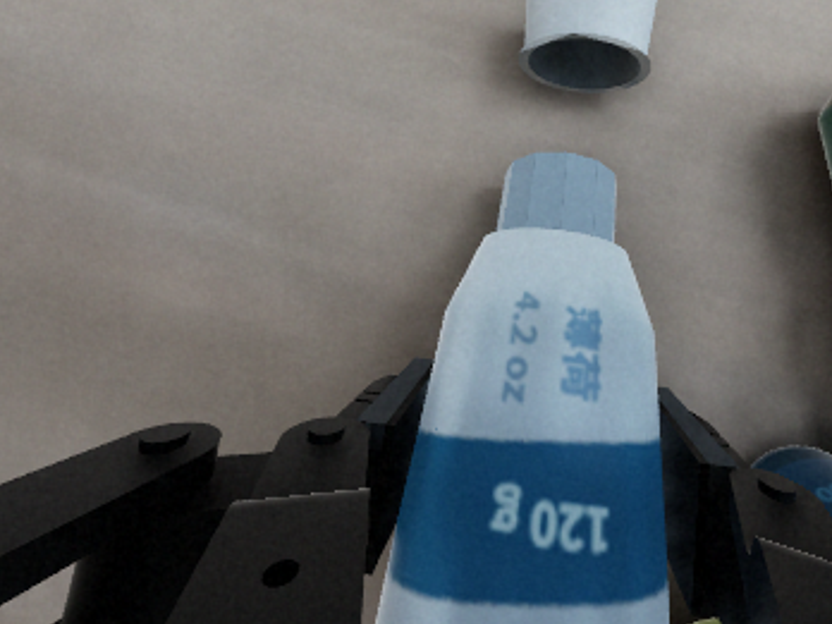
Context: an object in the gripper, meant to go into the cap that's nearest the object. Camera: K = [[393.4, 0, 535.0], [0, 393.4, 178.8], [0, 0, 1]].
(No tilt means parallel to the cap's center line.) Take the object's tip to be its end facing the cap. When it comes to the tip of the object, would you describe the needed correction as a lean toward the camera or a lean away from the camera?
Toward
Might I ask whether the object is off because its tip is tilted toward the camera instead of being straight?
No
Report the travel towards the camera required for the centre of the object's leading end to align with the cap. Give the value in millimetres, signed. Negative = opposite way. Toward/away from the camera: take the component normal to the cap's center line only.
2.1
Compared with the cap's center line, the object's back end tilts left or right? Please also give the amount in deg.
right, 1°
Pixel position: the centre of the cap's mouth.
[583, 67]
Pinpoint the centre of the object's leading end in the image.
[560, 179]
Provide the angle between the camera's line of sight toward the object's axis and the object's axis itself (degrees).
62°
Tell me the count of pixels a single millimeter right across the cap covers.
3.3
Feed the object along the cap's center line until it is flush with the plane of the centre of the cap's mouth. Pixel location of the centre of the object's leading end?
[573, 69]
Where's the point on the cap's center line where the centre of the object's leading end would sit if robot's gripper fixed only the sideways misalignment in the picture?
[571, 179]
